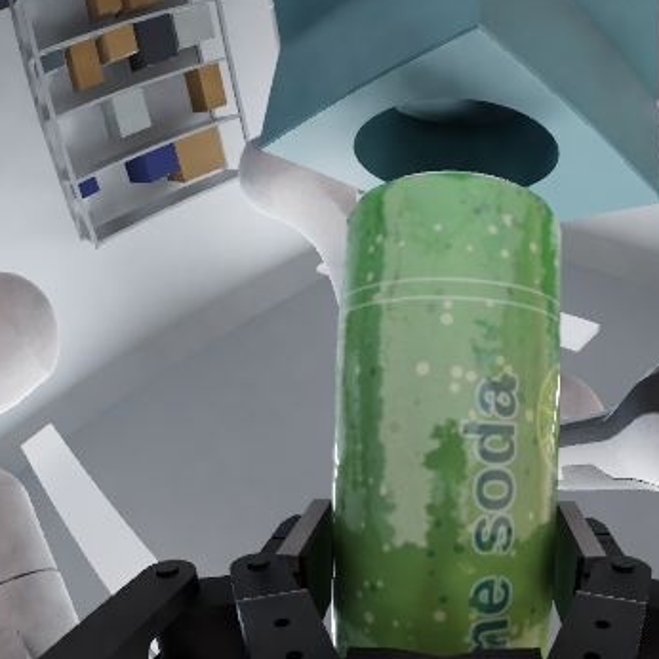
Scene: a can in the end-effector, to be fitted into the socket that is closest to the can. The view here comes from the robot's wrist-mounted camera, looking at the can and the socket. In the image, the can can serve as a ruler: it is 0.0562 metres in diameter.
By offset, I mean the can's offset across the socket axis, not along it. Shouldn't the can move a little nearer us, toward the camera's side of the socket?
No
